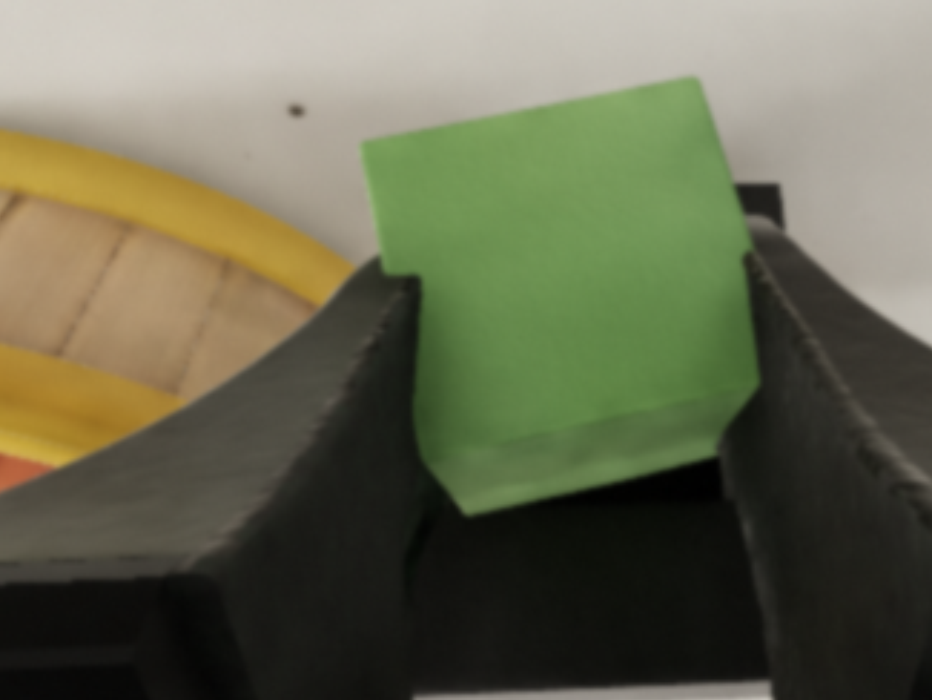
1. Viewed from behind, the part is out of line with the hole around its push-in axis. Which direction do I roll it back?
Clockwise
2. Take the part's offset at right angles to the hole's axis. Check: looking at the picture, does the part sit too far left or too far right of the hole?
Too far left
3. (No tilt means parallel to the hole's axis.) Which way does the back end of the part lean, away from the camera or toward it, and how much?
Toward the camera, 6 degrees.
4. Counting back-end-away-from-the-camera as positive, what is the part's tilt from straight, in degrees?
-6 degrees
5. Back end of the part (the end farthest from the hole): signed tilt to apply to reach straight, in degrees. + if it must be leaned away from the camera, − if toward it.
6°
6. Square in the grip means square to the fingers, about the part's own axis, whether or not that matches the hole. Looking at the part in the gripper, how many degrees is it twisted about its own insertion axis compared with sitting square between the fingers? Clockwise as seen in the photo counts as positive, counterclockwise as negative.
-13°
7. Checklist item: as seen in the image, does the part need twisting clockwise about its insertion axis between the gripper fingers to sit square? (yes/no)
Yes
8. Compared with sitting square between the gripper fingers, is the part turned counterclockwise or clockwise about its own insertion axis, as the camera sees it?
Counterclockwise
